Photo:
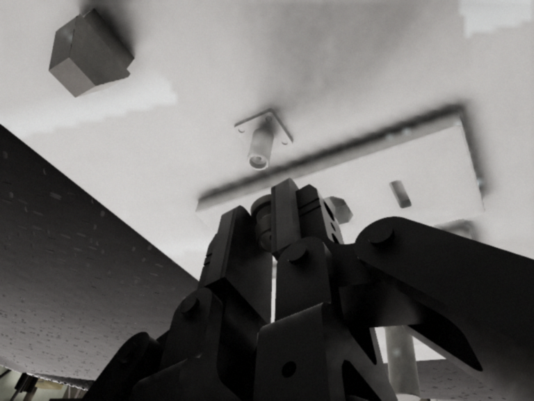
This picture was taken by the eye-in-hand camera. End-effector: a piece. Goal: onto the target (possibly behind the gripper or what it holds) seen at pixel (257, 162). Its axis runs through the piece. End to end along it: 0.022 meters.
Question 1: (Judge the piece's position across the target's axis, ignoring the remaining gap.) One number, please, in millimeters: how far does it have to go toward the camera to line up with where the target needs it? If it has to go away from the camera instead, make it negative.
+8.2 mm
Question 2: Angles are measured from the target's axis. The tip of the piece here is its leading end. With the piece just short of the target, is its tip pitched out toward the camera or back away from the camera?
Back away from the camera
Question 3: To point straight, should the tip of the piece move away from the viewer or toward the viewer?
toward
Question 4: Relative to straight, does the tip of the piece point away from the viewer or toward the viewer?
away
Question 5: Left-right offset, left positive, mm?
-7.5 mm
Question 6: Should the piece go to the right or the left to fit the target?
It should go to the left.
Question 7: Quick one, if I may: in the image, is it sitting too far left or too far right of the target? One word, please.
right
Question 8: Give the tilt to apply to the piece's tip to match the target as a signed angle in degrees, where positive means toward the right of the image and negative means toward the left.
+14.7°
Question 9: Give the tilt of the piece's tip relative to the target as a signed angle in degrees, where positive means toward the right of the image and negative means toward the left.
-14.7°
